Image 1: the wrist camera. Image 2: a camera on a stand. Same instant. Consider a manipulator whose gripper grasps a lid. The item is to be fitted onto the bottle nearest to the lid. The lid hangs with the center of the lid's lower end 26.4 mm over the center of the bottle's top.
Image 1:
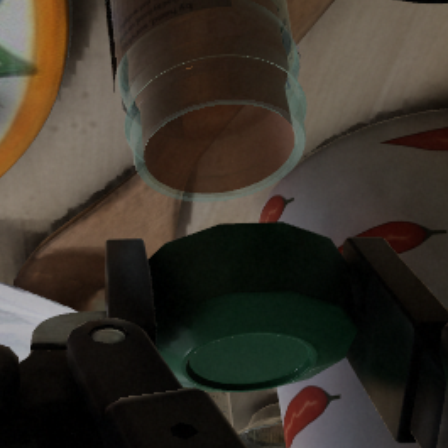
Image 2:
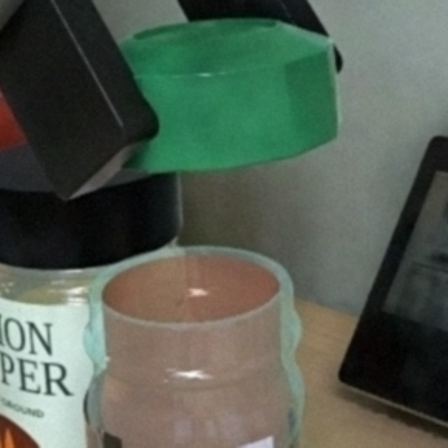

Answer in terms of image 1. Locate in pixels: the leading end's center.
[237, 282]
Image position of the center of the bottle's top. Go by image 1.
[219, 154]
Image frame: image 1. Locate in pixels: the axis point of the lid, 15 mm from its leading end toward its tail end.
[247, 351]
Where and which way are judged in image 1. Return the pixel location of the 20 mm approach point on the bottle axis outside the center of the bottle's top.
[231, 238]
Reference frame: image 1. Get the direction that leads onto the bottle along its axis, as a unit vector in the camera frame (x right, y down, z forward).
[-0.03, -0.86, 0.51]
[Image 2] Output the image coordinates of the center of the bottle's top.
[190, 282]
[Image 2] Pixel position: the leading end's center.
[214, 136]
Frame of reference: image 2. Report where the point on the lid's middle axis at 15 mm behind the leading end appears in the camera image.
[206, 45]
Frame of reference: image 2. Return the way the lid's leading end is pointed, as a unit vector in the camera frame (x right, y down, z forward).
[0.09, 0.97, 0.21]
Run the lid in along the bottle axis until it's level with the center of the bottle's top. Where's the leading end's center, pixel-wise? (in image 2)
[221, 288]
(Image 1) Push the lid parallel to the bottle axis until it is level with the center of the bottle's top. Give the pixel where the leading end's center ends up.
[222, 171]
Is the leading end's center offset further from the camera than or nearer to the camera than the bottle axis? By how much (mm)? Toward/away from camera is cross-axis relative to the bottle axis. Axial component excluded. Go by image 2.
nearer, 3.1 mm
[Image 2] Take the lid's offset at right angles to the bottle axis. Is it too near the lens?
Yes
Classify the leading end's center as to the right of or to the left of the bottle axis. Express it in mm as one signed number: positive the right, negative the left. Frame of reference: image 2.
5.1
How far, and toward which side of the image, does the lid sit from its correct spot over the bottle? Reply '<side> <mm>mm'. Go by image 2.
right 5.1mm
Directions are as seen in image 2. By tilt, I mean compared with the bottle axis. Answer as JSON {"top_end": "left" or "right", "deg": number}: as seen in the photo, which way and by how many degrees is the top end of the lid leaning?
{"top_end": "left", "deg": 3}
